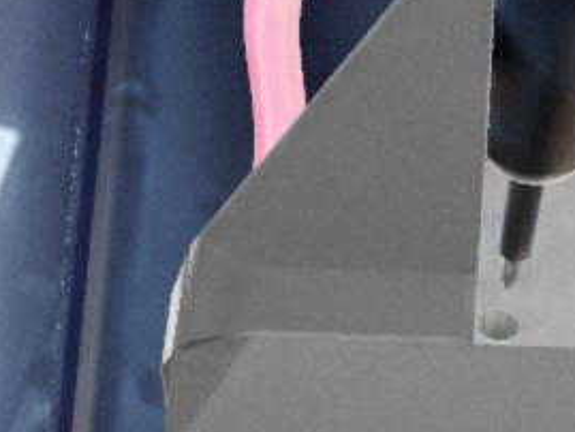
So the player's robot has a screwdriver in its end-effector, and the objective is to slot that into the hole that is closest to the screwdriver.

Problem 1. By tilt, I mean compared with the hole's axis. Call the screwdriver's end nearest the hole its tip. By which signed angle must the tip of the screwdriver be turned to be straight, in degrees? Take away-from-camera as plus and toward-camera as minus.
-14°

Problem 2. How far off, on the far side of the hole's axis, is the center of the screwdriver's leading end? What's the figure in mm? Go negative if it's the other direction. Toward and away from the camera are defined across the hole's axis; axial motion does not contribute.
-2.0

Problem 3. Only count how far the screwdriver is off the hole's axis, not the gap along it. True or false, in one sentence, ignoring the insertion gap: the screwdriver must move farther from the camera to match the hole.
True, it must move farther from the camera.

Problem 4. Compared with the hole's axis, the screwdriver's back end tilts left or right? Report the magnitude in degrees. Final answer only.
0 degrees
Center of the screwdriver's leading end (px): [508, 288]
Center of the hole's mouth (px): [498, 325]
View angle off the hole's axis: 46 degrees
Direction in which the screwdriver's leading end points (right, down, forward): [-0.13, 0.72, 0.68]
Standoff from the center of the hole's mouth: 9.0 mm
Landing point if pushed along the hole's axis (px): [499, 335]
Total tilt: 14 degrees
